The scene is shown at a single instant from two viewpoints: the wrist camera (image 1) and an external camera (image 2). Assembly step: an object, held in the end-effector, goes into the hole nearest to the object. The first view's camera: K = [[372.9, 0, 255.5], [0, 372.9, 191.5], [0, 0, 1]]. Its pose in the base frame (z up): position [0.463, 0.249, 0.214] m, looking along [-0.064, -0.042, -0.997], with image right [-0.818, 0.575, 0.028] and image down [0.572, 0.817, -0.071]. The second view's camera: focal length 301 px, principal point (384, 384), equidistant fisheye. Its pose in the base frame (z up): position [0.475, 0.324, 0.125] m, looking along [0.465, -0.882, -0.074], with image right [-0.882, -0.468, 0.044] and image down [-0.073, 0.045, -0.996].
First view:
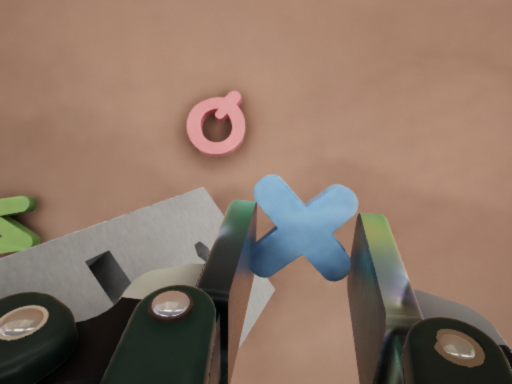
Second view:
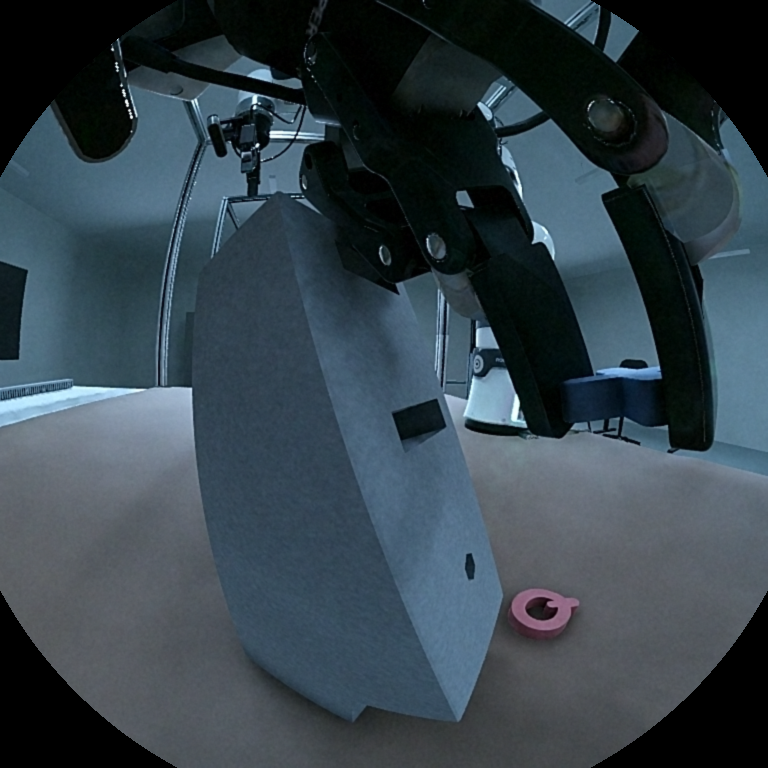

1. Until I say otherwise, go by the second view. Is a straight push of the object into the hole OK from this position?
No. Tilt the object's back end 11° toward the top of the picture and 7° toward the viewer, pivoting on its leading end. Roll it 4° clockwise, as seen from its back end. Move the object 5.9 mm toward the top of the picture and 9.5 mm away from the viewer. Then guide it straight in.
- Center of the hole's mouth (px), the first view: (130, 304)
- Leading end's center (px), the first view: (253, 267)
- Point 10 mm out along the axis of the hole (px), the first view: (155, 287)
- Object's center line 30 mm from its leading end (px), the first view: (345, 188)
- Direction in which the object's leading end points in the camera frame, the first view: [-0.74, 0.66, 0.13]
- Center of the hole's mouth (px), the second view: (424, 420)
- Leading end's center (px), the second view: (561, 402)
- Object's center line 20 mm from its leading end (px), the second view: (645, 388)
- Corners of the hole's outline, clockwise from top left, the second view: (391, 411), (437, 398), (446, 427), (404, 453)
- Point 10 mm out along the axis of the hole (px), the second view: (459, 409)
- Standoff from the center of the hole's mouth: 34.2 mm
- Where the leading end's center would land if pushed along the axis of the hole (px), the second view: (416, 448)
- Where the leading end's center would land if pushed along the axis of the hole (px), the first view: (161, 325)
